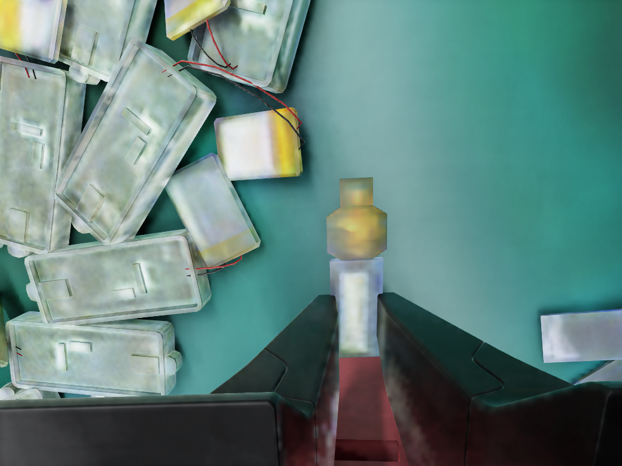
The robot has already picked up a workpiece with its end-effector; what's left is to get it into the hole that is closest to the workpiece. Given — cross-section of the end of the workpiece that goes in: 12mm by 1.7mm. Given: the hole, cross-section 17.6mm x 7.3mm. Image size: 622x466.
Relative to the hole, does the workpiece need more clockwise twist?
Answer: Yes.

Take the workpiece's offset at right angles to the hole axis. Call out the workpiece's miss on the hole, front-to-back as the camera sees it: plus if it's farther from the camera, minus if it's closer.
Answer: +12 mm

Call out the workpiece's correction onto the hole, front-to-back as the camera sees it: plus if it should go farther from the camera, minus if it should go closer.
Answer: -12 mm

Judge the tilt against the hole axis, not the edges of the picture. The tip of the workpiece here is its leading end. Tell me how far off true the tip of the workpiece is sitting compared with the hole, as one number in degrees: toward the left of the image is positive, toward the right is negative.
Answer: 2°

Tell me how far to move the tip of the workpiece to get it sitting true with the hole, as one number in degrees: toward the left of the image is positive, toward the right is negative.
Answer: -2°

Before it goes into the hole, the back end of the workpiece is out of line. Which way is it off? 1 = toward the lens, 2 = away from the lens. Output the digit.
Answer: 1

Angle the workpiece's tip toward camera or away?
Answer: toward

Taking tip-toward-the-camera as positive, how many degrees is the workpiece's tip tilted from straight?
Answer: -10 degrees
